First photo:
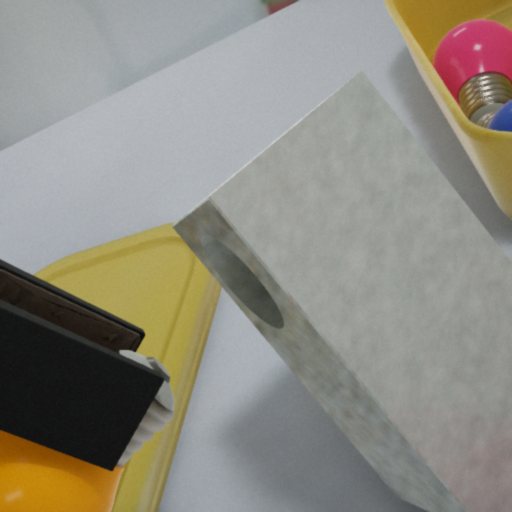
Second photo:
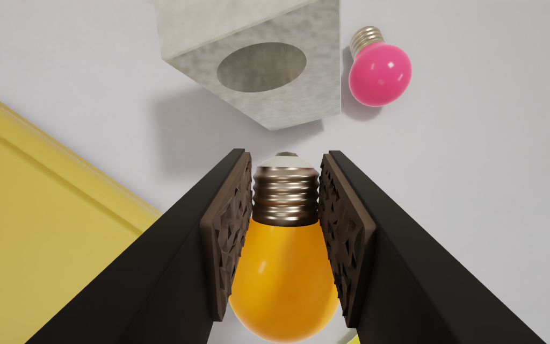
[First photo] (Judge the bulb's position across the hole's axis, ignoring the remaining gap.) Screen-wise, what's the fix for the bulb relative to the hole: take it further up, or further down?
Take it further up on the screen.
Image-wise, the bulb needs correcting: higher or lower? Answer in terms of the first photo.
Higher
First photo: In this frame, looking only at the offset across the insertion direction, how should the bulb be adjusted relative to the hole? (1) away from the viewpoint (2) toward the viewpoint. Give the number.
1
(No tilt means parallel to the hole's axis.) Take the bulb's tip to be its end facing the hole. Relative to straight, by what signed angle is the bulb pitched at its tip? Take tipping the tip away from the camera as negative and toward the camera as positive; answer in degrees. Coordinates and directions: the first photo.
+13°
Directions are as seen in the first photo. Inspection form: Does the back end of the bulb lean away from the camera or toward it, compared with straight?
The back end leans 13° away from the camera.
